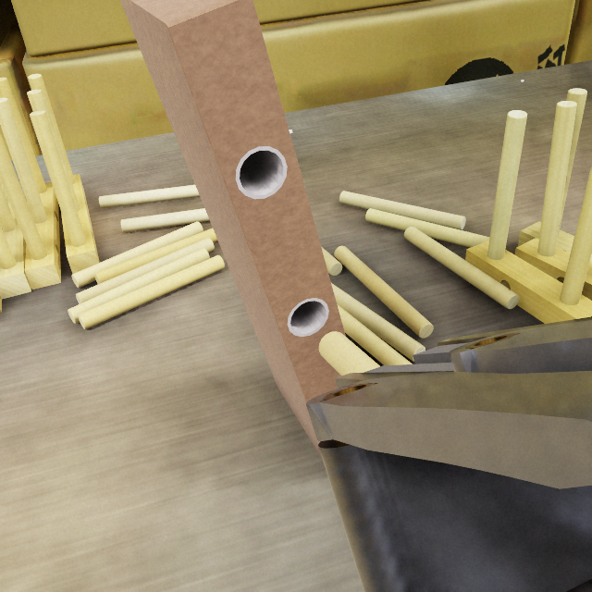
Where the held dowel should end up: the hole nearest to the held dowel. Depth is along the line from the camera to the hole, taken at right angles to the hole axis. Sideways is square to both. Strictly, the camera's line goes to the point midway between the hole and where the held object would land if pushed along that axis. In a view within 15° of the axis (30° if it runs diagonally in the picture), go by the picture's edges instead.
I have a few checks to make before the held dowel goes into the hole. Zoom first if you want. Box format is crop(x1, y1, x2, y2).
crop(260, 250, 430, 420)
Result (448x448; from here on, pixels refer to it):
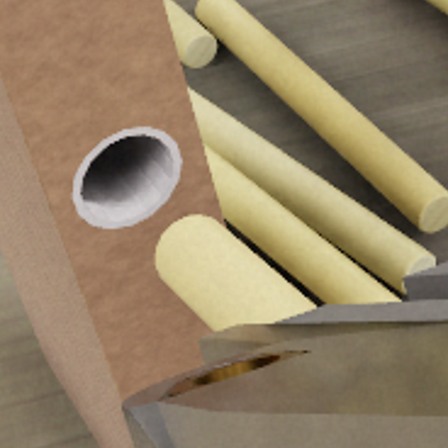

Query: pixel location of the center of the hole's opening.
[127, 178]

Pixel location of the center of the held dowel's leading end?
[190, 250]

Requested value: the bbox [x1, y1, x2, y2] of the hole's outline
[81, 134, 173, 221]

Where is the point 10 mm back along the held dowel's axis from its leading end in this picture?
[226, 284]

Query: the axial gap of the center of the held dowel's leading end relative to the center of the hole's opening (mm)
16

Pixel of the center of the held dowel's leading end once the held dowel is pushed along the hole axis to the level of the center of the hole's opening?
[131, 176]

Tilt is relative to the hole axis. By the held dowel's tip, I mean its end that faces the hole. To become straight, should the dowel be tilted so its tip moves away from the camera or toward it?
It should be tilted so its tip moves toward the camera.

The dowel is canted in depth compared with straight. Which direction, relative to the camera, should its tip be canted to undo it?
Toward the camera
